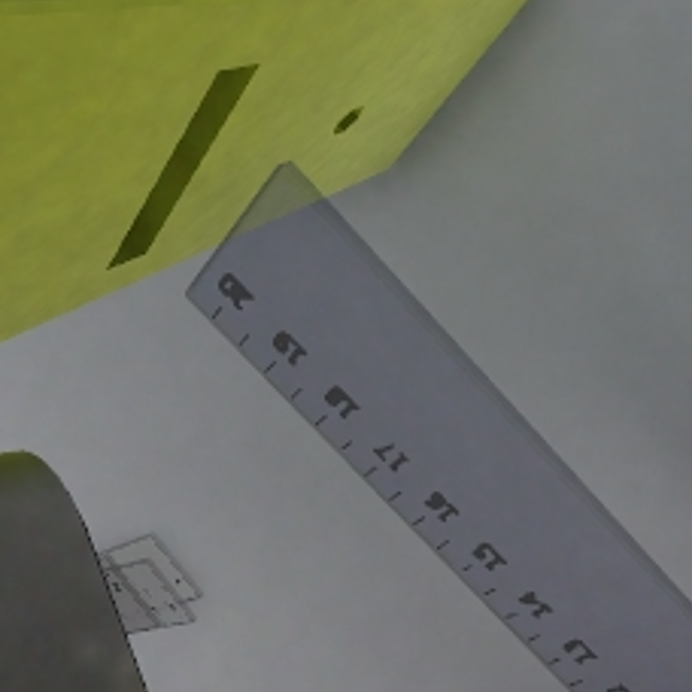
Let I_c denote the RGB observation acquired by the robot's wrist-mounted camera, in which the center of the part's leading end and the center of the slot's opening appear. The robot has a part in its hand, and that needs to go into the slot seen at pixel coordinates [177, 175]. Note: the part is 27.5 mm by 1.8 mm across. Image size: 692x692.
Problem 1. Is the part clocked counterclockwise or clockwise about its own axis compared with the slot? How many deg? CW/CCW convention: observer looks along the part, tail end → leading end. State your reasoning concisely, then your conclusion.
Across its leading end, its midline runs from (187, 292) to (284, 159)
Matched to the slot, that would run from (188, 291) to (284, 159)
So it's rolled about 1° clockwise
Final answer: Clockwise, 1°

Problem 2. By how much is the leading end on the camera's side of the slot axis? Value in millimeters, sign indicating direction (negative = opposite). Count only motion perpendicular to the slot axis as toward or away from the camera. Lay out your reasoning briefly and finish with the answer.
Leading end at (232, 231), slot at (177, 175)
Gap along the axis ≈ 4.8 mm
Pushed straight in, it lands at (204, 202)
Its miss has a component of 37.9 px away from the camera
Scale that way ≈ 3.08 px/mm
Offset = 37.9 / 3.08 = 12.3 mm
Final answer: -12.3

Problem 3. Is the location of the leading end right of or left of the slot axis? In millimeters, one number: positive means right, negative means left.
0.2
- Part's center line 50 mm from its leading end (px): (495, 510)
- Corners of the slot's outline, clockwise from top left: (218, 70), (260, 63), (145, 254), (105, 270)
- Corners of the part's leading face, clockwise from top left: (280, 160), (289, 157), (191, 289), (182, 294)
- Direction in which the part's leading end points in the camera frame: [-0.66, -0.73, -0.17]
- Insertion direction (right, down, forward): [-0.67, -0.73, -0.15]
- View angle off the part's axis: 76°
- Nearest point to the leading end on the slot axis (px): (208, 209)
